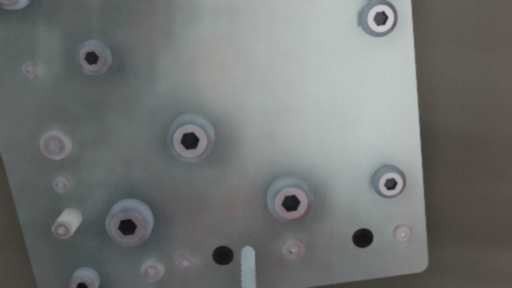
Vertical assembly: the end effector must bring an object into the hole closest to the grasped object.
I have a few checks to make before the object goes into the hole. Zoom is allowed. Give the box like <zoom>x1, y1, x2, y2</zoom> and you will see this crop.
<zoom>160, 118, 330, 288</zoom>
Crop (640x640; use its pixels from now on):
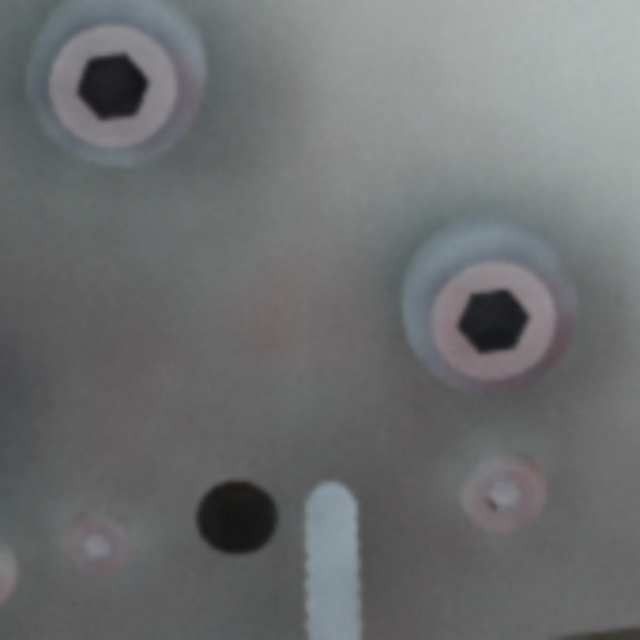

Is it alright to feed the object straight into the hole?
No. Swing the object's tail end 11° towards the camera, pivoting on its leading end. Shift the object 6.5 mm left and 12.5 mm away from the camera. Then slide it straight in.

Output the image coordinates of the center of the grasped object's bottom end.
(330, 499)

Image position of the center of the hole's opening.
(237, 517)

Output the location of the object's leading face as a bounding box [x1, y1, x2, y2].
[305, 478, 356, 520]

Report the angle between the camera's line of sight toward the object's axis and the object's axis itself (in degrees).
37°

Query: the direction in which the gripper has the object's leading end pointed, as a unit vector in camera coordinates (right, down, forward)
[-0.03, -0.44, 0.90]

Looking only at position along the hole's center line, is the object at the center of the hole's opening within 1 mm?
No

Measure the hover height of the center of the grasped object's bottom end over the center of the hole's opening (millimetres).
22.9 mm

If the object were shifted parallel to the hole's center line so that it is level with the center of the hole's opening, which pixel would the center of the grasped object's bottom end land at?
(325, 365)

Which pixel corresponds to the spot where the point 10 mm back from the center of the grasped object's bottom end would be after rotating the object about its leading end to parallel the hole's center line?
(333, 574)
